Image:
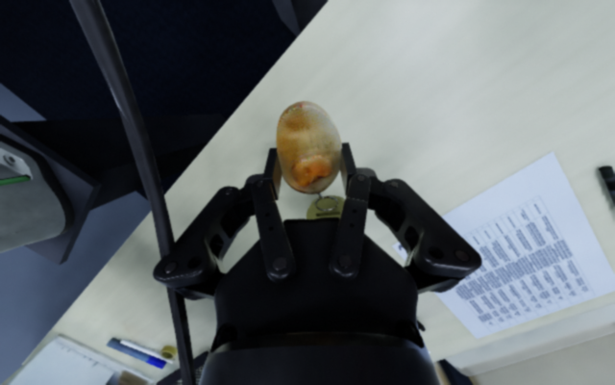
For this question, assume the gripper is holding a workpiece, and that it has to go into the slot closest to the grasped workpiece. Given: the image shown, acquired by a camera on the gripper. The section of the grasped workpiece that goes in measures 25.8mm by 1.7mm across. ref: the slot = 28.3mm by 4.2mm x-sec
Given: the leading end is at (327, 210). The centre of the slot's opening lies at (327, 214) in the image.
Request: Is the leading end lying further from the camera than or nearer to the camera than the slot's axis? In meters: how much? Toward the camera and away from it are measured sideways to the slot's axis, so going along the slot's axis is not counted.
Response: 0.002 m further
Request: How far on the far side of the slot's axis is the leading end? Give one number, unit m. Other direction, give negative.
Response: 0.002
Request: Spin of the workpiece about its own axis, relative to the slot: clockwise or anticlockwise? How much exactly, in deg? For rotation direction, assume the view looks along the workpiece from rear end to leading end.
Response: 1° anticlockwise
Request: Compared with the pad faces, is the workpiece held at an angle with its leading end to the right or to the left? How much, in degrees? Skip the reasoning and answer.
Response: 5° right
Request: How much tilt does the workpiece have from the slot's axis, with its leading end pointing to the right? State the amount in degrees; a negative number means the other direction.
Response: -1
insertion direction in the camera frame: [0.17, 0.61, 0.77]
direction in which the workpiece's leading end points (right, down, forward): [0.15, 0.62, 0.77]
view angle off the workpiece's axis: 33°
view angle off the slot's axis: 32°
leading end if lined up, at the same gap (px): (327, 212)
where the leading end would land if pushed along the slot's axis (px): (327, 212)
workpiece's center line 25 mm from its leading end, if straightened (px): (325, 197)
